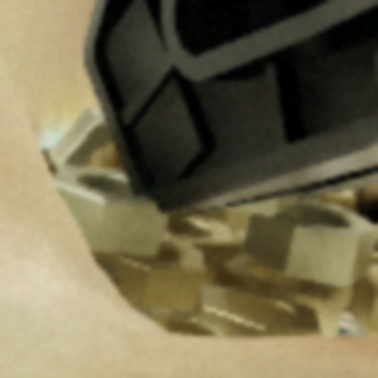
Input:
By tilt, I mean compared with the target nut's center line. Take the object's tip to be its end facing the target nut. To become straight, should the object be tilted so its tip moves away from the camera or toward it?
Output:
It should be tilted so its tip moves toward the camera.
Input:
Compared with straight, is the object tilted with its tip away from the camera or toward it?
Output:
It's tilted with its tip away from the camera.
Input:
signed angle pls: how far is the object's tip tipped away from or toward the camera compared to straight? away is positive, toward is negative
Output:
+3°
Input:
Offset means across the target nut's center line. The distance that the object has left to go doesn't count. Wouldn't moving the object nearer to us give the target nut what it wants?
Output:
Yes
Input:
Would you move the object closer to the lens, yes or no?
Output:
Yes
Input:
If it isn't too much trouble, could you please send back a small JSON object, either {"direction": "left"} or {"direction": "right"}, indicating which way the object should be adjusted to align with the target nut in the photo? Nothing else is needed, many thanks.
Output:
{"direction": "right"}
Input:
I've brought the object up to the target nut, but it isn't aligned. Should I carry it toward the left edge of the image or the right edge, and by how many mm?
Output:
The right edge, 4 mm
